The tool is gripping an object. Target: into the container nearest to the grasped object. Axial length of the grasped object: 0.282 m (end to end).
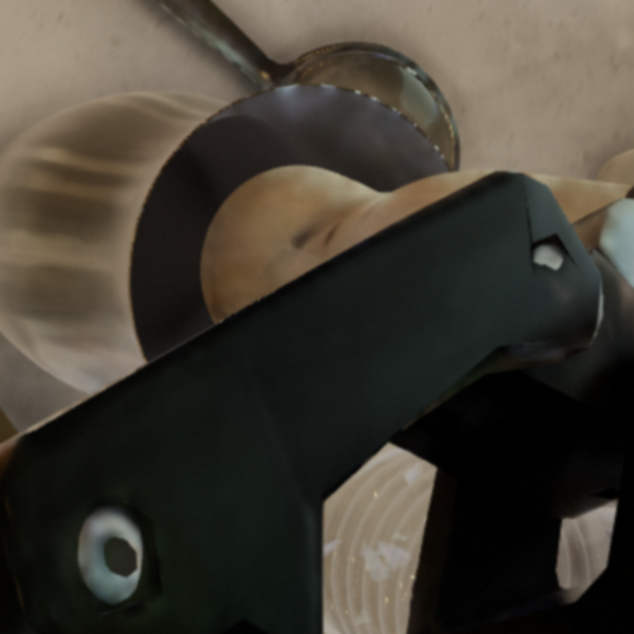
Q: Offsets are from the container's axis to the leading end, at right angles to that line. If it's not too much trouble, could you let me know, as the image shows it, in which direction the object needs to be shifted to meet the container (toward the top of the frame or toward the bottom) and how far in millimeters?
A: Toward the bottom of the frame, 0.6 mm
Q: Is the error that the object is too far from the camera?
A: No
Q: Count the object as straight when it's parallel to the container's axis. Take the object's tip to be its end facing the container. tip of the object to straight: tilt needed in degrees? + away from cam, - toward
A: -6°
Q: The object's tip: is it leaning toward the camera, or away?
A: away
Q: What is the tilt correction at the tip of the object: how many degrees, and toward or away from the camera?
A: 6° toward the camera
